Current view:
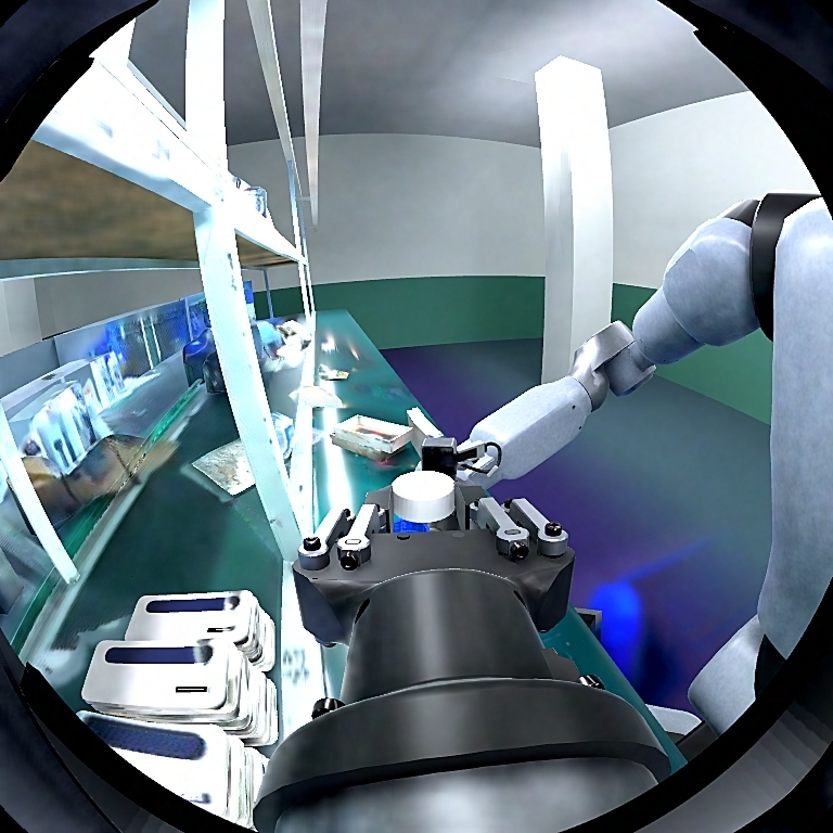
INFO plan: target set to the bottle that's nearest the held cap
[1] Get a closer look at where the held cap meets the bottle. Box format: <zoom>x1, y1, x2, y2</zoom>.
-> <zoom>360, 460, 500, 600</zoom>
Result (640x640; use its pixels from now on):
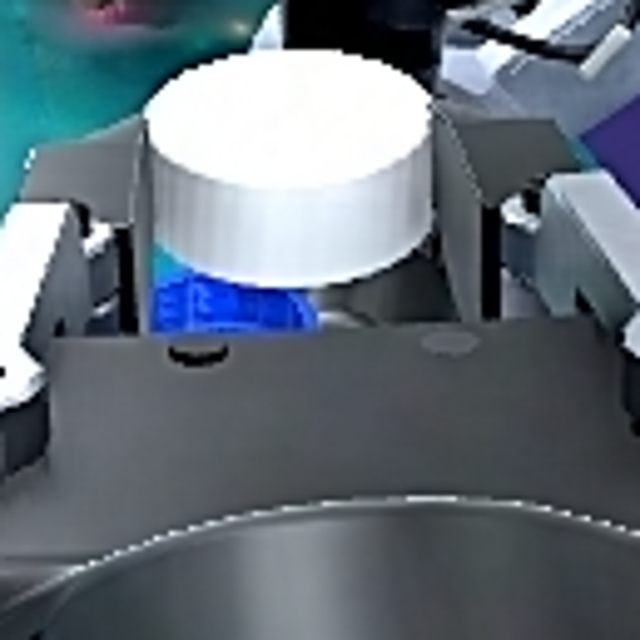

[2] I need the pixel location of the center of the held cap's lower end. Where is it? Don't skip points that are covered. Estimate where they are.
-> [291, 212]

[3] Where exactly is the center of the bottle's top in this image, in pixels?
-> [212, 330]

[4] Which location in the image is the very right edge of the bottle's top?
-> [321, 325]

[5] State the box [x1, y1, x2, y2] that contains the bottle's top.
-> [104, 266, 321, 400]

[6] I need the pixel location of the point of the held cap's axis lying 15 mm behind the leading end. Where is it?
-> [288, 109]

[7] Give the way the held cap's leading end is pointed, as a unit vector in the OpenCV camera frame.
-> [0.03, 0.96, 0.29]

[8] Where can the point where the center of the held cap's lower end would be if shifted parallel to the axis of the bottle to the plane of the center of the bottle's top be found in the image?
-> [297, 357]

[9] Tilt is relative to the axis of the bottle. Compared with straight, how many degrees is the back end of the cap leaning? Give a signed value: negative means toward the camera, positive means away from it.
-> +5°

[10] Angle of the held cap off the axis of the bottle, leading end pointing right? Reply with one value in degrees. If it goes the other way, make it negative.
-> 0

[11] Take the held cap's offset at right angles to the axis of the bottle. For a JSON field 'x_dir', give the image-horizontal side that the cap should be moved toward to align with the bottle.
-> left

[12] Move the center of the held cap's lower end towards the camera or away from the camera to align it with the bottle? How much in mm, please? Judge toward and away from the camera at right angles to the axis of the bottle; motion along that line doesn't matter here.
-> away, 6.9 mm

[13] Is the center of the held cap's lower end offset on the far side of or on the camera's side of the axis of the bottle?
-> camera's side
